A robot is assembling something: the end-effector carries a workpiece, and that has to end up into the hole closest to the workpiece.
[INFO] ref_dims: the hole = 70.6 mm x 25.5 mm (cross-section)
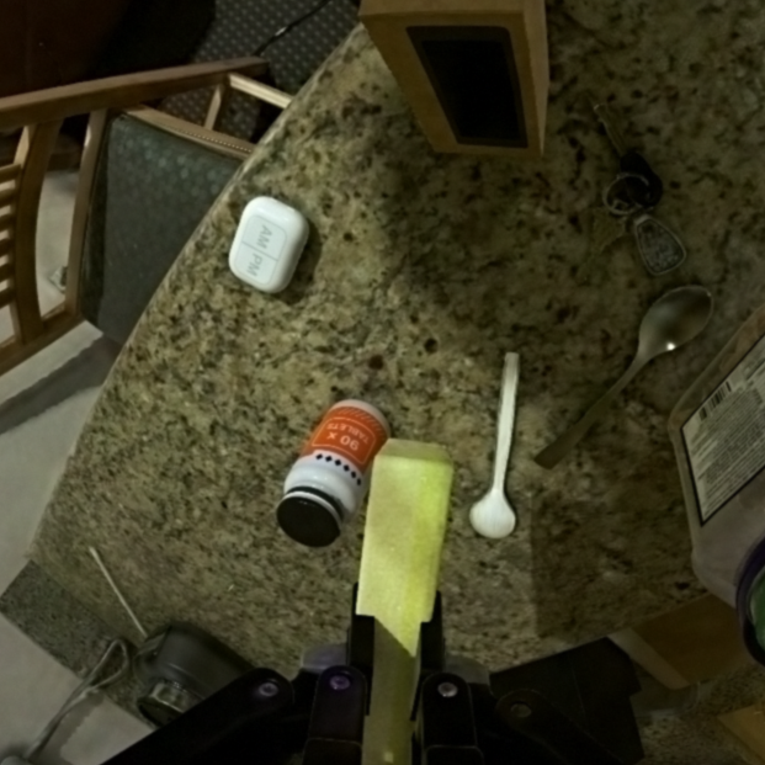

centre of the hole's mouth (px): [478, 95]
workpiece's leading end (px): [416, 447]
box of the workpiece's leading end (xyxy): [374, 436, 456, 462]
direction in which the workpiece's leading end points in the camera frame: [0.12, -0.99, -0.03]
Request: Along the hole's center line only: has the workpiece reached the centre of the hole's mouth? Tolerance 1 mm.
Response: no
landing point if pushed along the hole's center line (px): [464, 91]
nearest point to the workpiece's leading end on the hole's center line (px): [431, 448]
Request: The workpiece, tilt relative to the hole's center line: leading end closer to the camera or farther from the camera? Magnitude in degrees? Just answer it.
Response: 1 degree farther
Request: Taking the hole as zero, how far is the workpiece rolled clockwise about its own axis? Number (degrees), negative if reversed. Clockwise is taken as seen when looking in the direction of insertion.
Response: 14
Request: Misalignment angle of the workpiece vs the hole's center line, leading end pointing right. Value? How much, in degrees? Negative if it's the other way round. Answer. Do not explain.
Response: -1
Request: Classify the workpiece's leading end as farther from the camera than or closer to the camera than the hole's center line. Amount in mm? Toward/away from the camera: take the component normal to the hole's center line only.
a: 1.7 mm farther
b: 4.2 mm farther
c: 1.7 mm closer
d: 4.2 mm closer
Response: c
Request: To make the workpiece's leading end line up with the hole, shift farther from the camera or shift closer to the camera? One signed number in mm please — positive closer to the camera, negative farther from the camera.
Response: -1.7
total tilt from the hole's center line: 1 degree
